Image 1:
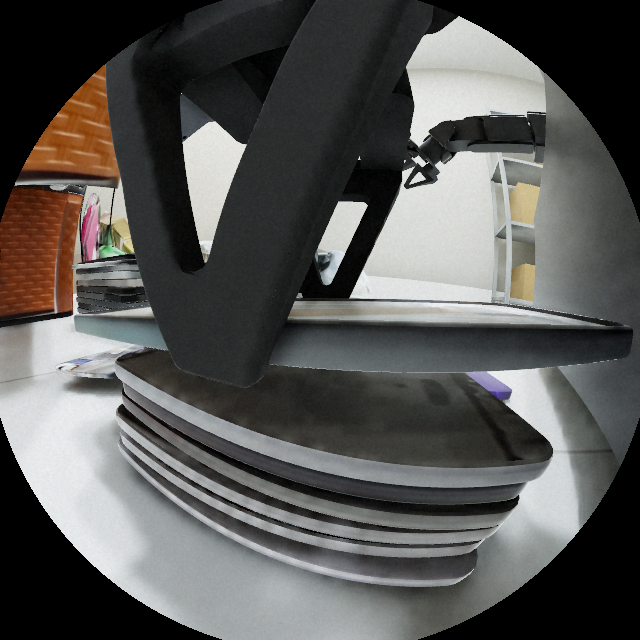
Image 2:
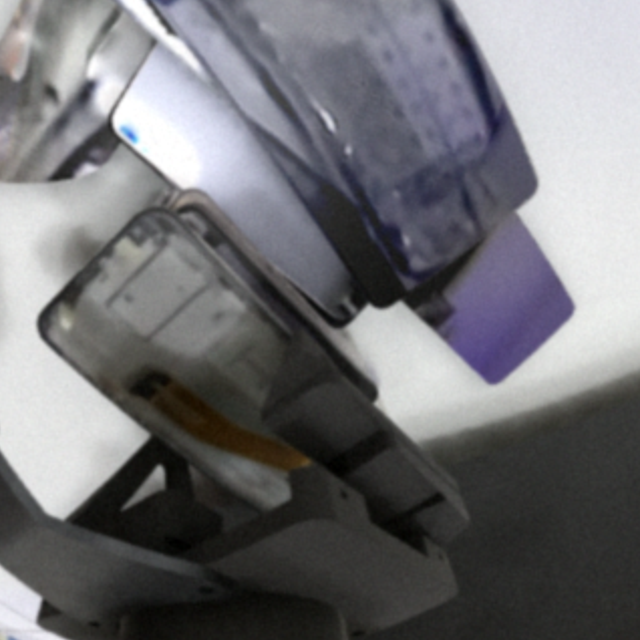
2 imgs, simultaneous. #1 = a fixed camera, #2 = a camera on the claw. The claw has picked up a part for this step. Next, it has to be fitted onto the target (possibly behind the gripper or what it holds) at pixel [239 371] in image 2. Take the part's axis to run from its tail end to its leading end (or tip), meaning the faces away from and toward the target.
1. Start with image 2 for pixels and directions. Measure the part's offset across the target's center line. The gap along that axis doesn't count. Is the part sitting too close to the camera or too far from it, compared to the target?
Too far
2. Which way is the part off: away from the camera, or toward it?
away
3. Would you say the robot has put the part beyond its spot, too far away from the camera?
Yes
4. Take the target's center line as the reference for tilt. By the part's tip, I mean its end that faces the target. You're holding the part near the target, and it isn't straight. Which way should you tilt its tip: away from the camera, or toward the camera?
toward
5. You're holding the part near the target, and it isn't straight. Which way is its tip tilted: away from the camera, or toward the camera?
away
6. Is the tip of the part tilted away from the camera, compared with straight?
Yes
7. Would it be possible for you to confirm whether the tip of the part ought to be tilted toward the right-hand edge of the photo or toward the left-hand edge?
It ought to be tilted toward the left-hand edge.
